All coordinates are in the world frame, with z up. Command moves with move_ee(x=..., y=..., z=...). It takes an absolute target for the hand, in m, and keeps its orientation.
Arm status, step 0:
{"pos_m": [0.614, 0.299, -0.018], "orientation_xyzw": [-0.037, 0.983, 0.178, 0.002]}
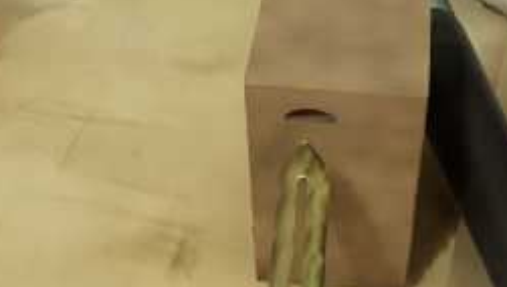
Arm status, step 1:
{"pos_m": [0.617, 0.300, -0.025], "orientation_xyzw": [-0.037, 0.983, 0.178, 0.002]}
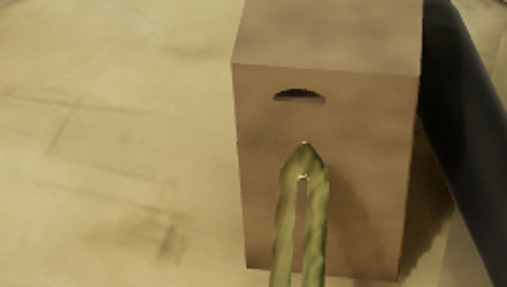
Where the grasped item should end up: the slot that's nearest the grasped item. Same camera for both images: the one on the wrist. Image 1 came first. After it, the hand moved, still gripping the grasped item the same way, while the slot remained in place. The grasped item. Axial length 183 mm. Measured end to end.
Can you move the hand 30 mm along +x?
move_ee(x=0.647, y=0.300, z=-0.025)
